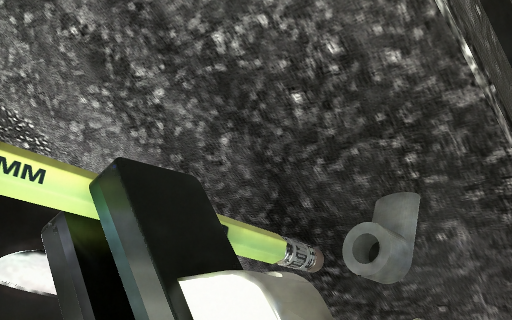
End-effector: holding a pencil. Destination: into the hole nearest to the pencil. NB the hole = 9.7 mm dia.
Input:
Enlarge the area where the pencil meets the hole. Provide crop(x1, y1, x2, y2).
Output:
crop(210, 110, 420, 320)
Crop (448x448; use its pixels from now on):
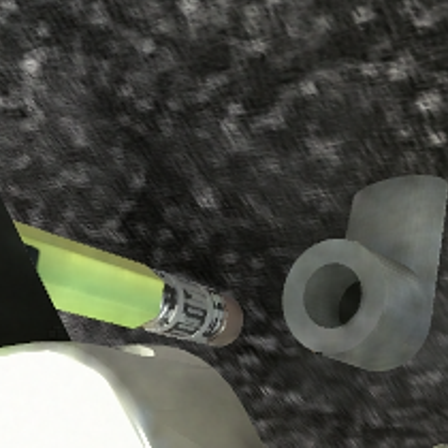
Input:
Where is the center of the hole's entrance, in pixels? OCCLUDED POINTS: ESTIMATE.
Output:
(332, 295)
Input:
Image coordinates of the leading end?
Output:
(222, 320)
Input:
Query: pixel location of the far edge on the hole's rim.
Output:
(305, 286)
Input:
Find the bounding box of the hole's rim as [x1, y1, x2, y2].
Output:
[303, 263, 361, 328]
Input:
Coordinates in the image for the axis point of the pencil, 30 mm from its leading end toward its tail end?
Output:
(84, 279)
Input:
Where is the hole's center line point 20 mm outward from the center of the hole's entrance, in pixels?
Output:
(256, 264)
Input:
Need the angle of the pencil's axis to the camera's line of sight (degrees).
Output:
31.9 degrees
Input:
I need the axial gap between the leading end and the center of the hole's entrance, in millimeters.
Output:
24 mm
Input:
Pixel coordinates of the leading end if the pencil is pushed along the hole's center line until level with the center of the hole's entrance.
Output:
(316, 352)
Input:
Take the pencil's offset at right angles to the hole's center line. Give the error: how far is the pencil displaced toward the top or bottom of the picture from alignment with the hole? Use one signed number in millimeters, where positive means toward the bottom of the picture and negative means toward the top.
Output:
+9 mm
